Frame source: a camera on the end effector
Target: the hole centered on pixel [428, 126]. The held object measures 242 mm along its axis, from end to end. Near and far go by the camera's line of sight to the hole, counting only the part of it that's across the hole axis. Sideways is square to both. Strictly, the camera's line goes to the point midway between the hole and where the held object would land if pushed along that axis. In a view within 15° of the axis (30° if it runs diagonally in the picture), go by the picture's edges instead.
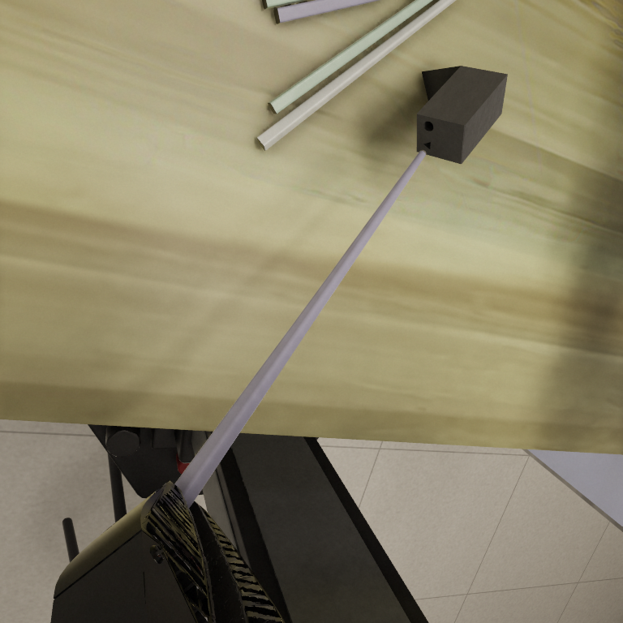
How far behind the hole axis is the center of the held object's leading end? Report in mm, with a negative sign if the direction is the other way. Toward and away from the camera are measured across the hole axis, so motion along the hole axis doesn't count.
8

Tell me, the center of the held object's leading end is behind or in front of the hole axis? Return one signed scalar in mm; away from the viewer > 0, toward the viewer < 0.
8

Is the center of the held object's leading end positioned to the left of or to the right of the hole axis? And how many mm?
7 mm right

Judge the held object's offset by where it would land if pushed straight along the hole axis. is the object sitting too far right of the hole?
yes

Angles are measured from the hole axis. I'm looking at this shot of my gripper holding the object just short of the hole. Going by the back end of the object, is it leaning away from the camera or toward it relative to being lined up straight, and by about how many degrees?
Toward the camera, 5°

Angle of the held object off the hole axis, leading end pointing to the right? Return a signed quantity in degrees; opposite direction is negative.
-4
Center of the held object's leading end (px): [423, 152]
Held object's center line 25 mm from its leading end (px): [404, 178]
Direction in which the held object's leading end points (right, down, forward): [0.50, -0.72, 0.48]
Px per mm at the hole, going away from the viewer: 1.5
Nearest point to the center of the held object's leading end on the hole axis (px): [420, 135]
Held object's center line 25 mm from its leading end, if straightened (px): [400, 178]
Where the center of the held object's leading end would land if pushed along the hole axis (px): [430, 143]
